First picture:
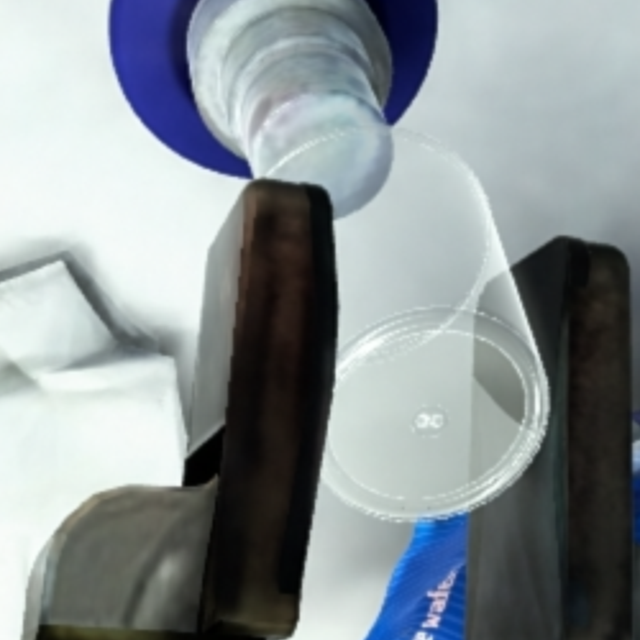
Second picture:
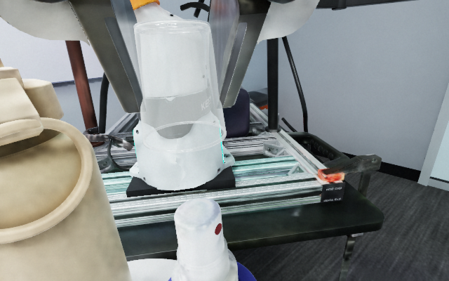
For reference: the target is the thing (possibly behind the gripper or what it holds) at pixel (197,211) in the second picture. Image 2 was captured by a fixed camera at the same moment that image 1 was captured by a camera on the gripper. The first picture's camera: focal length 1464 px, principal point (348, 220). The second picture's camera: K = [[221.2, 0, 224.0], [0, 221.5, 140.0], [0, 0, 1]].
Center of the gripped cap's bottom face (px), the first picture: (362, 247)
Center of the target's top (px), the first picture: (323, 159)
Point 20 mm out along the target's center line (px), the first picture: (350, 228)
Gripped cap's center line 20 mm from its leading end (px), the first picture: (400, 344)
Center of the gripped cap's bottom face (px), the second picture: (185, 135)
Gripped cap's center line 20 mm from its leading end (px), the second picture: (178, 73)
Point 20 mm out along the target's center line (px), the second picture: (192, 164)
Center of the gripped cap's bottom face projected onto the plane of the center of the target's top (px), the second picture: (194, 208)
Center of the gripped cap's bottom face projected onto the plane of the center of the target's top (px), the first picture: (321, 142)

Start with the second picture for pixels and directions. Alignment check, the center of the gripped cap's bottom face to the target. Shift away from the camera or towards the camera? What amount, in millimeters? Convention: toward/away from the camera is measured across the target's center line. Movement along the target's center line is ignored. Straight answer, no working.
2.1 mm towards

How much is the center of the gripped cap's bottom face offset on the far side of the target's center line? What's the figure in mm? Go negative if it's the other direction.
+2.1

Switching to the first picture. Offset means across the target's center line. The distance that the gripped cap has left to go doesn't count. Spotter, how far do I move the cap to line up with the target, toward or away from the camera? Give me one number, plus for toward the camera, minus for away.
-2.3 mm
